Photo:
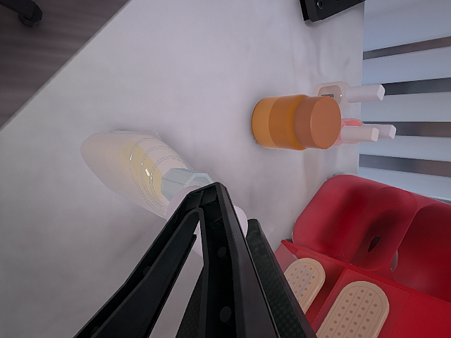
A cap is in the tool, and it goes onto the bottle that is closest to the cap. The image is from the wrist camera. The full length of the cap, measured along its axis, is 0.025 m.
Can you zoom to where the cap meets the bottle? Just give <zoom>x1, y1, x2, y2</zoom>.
<zoom>100, 160, 220, 280</zoom>
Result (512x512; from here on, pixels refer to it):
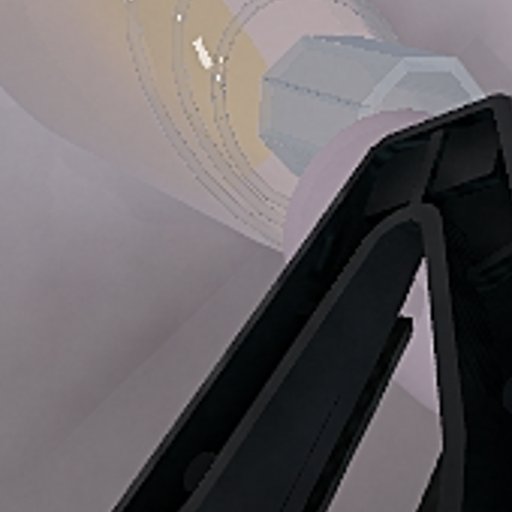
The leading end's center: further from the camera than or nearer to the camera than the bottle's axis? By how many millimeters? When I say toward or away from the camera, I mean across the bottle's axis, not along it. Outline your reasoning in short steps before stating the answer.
Leading end at (389, 220), bottle at (424, 134)
Gap along the axis ≈ 7.1 mm
Pushed straight on, it lands at (349, 203)
Its miss has a component of 46.8 px nearer to the camera
Scale that way ≈ 8.47 px/mm
Offset = 46.8 / 8.47 = 5.5 mm
=> Nearer, 5.5 mm
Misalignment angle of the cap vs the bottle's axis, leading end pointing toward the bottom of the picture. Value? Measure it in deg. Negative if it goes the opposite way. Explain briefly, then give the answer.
Leading end at (389, 220)
10 mm back along its center line: (447, 256)
If it were straight, that would be at (452, 246)
The difference has a component of 11.2 px toward the bottom of the picture
At about 11.85 px/mm, that's 11.2 / 11.85 = 0.9 mm
Its back end leans asin(0.9 / 10) = 5° that way, so its leading end points toward the top of the picture
=> -5
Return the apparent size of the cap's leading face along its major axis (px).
234 px
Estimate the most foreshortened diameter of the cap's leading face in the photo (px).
187 px
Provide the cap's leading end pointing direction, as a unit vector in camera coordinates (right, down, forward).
[-0.58, -0.20, 0.79]
